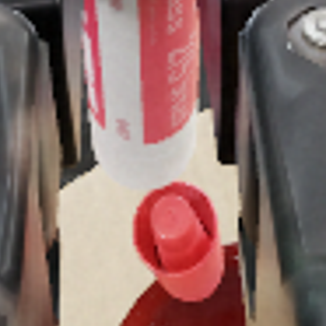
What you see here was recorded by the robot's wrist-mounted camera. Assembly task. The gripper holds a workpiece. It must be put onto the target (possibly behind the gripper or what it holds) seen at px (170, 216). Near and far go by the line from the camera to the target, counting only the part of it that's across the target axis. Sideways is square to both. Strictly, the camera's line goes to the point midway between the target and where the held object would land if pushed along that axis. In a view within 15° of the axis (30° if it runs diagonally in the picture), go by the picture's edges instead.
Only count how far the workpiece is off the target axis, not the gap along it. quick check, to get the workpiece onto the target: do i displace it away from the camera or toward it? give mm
away from the camera, 3.6 mm
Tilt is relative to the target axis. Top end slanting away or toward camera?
toward
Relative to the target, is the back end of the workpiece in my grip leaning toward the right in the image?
Yes
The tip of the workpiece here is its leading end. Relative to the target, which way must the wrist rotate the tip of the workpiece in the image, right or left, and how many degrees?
Right, 9 degrees
